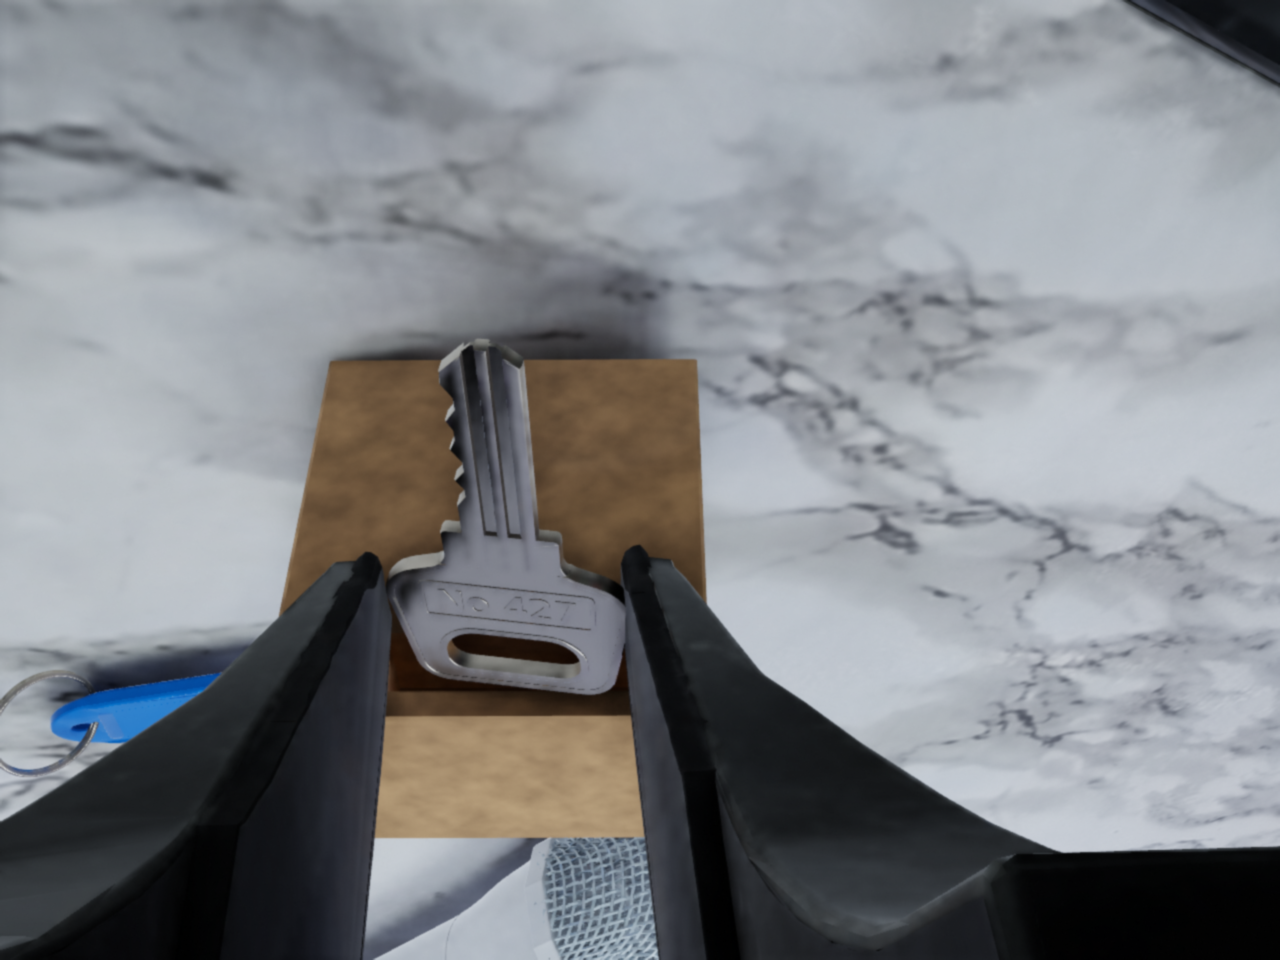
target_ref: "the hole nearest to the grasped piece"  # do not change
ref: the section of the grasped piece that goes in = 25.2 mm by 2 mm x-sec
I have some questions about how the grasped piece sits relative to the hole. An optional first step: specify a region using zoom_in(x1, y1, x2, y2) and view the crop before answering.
zoom_in(180, 200, 810, 830)
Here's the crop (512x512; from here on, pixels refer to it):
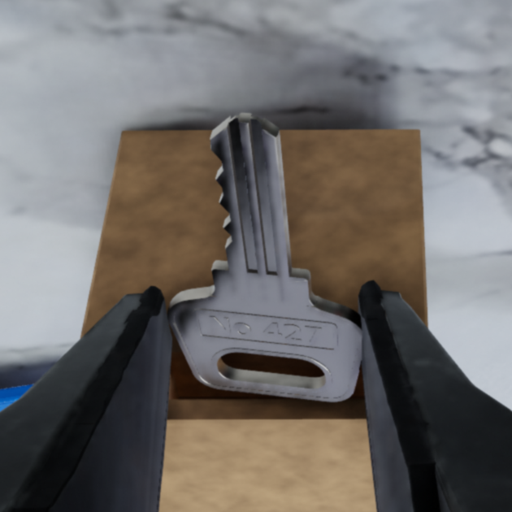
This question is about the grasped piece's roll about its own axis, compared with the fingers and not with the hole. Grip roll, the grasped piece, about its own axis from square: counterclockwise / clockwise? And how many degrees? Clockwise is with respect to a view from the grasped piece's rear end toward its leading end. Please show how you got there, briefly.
Across its leading end, its midline runs from (201, 382) to (350, 399)
Square in the fingers, that would run from (199, 394) to (350, 386)
So it's rolled about 11° clockwise
Final answer: Clockwise, 11 degrees
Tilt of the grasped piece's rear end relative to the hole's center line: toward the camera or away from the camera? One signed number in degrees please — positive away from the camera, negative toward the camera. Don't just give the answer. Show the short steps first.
If it were straight, the grasped piece would be seen about 32° from end-on
It's seen about 34° from end-on
Its rear end leans 34 - 32 = 2° away from the camera, so its leading end points toward the camera
Final answer: 2
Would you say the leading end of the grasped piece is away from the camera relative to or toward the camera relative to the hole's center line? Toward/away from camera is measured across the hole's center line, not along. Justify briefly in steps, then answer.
Leading end at (275, 390), hole at (270, 374)
Gap along the axis ≈ 1.9 mm
Pushed straight in, it lands at (276, 398)
Its miss has a component of 23.9 px toward the camera
Scale that way ≈ 6.01 px/mm
Offset = 23.9 / 6.01 = 4.0 mm
Final answer: Toward
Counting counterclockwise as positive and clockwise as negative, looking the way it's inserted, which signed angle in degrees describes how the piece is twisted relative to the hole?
-8°
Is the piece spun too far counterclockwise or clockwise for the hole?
Clockwise
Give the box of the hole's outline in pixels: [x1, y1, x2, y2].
[157, 350, 380, 399]
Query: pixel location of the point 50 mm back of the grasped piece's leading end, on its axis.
(242, 126)
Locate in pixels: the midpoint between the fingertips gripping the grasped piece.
(263, 278)
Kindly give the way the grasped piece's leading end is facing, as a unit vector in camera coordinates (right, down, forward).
[0.00, 0.67, 0.75]
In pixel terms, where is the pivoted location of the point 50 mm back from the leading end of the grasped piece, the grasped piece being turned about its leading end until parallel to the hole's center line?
(241, 135)
